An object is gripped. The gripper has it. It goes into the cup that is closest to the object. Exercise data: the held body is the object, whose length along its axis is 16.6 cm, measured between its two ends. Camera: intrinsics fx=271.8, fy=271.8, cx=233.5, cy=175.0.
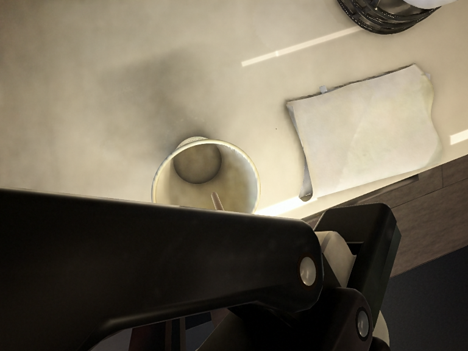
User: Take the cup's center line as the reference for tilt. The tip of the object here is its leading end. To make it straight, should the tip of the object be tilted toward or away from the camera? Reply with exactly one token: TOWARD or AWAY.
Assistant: TOWARD
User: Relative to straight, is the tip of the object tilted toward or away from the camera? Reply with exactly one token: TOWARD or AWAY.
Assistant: AWAY
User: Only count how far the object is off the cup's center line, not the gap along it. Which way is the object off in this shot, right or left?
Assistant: It's off to the right.
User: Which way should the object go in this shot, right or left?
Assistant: It should go left.
